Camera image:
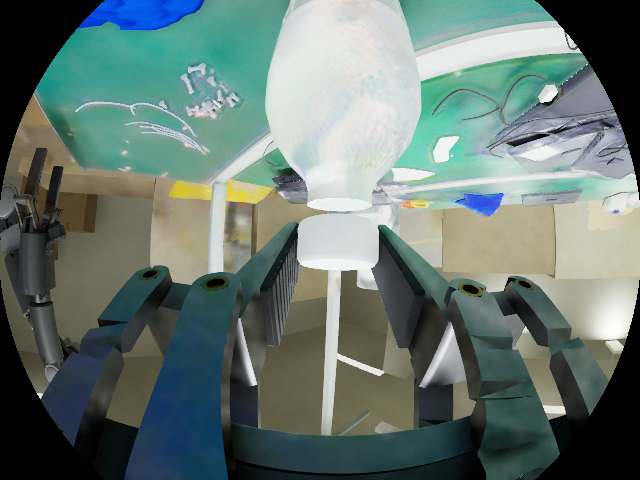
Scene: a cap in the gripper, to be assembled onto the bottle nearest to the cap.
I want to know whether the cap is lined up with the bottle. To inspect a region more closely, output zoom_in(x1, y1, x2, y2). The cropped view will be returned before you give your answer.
zoom_in(270, 170, 390, 290)
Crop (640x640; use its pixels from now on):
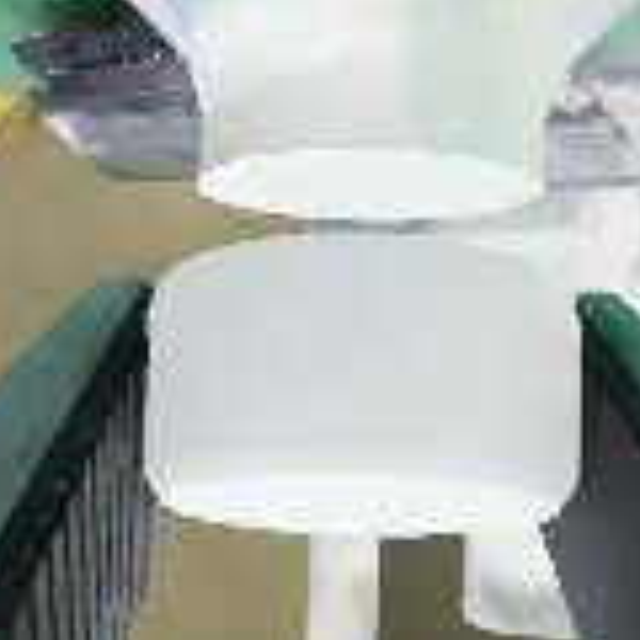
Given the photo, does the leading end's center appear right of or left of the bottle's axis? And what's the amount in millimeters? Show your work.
Leading end at (364,308), bottle at (369,189)
Gap along the axis ≈ 10.8 mm
Pushed straight on, it lands at (366,182)
Its miss has a component of 3.3 px left
Scale that way ≈ 11.6 px/mm
Offset = 3.3 / 11.6 = 0.3 mm
Answer: Left, 0.3 mm
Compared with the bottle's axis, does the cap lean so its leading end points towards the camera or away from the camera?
Away
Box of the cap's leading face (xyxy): [151, 230, 575, 364]
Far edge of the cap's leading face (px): (363,364)
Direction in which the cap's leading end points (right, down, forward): [0.04, -0.97, 0.25]
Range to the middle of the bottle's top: 10.4 cm
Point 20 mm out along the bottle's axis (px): (365,418)
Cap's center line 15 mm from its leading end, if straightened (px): (360,487)
